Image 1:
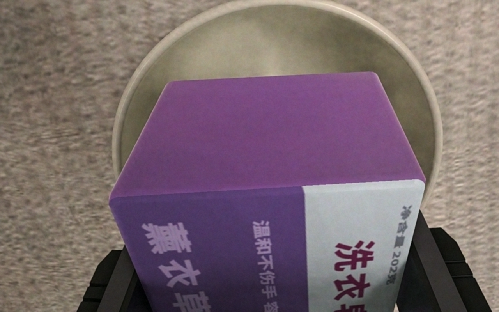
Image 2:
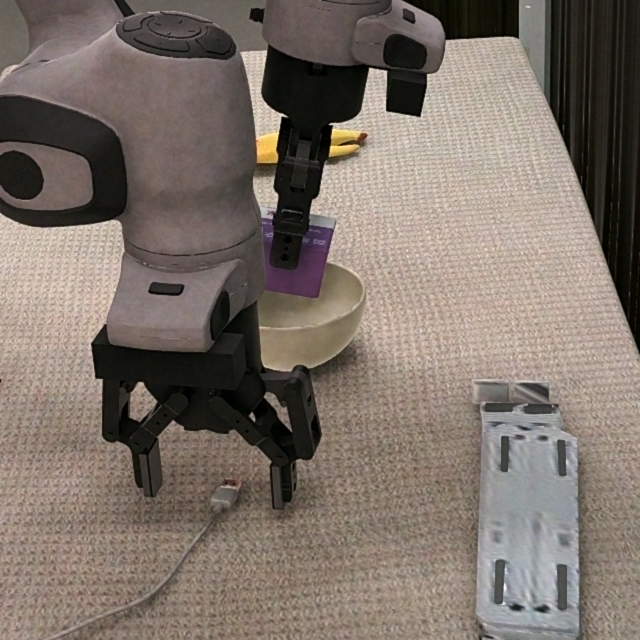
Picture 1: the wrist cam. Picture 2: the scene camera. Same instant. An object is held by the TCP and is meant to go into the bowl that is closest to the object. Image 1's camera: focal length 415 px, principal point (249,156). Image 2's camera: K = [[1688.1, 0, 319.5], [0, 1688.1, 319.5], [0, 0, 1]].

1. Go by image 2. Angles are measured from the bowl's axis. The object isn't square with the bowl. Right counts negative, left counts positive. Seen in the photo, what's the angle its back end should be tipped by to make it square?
12.3°

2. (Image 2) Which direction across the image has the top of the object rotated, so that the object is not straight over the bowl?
Right

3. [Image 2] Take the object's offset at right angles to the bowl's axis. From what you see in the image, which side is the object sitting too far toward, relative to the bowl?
The left

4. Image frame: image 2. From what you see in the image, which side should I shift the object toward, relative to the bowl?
The right

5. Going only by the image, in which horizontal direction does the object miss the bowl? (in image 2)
Leftward
